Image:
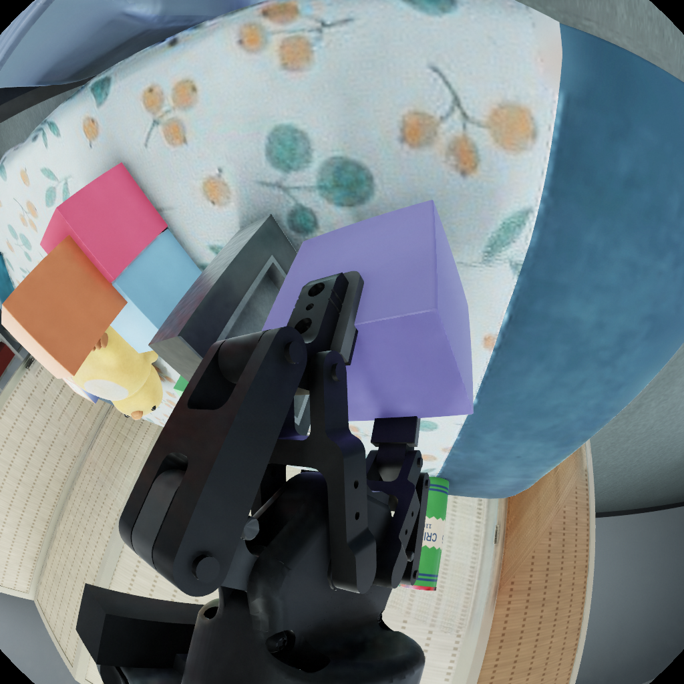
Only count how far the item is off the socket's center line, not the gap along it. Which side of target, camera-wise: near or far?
Near.
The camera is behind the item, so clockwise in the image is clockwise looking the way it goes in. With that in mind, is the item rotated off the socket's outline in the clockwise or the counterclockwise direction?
It's rotated off in the counterclockwise direction.
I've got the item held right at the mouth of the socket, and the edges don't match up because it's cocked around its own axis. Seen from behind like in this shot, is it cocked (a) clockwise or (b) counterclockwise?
b
